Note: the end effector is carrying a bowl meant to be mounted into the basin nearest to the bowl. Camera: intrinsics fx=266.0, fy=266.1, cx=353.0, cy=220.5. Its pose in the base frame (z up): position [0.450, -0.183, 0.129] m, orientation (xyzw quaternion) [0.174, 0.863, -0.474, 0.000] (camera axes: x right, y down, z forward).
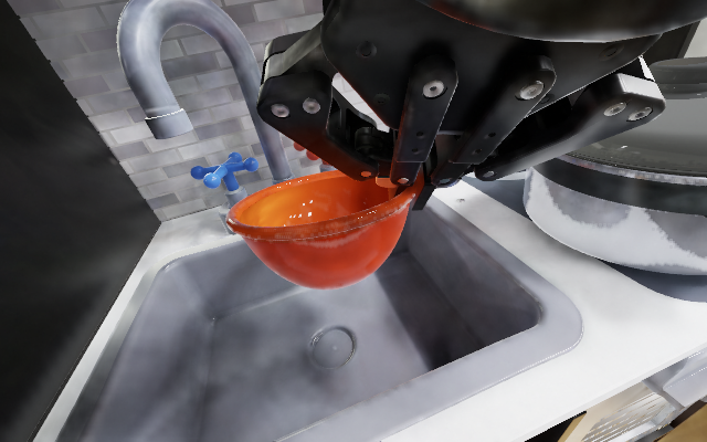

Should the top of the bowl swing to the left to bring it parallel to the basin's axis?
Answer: Yes
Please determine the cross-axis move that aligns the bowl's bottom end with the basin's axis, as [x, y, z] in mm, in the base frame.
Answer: [22.5, 0.9, 0.0]
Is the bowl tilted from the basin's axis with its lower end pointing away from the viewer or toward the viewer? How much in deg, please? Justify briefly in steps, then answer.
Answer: Lower end at (337, 264)
50 mm back along its center line: (323, 193)
If it were straight, that would be at (320, 200)
The difference has a component of 7.2 px away from the viewer
At about 0.79 px/mm, that's 7.2 / 0.79 = 9.1 mm
Its top leans asin(9.1 / 50) = 10° that way, so its lower end points toward the viewer
Answer: 10 deg toward
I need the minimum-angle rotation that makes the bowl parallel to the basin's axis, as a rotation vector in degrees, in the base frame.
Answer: [-10, 4, 0]
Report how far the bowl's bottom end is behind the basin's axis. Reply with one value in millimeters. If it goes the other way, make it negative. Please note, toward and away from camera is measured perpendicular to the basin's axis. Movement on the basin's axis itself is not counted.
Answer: +0.8
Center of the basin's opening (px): (307, 283)
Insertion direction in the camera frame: [0.17, 0.82, 0.55]
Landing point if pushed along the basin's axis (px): (339, 271)
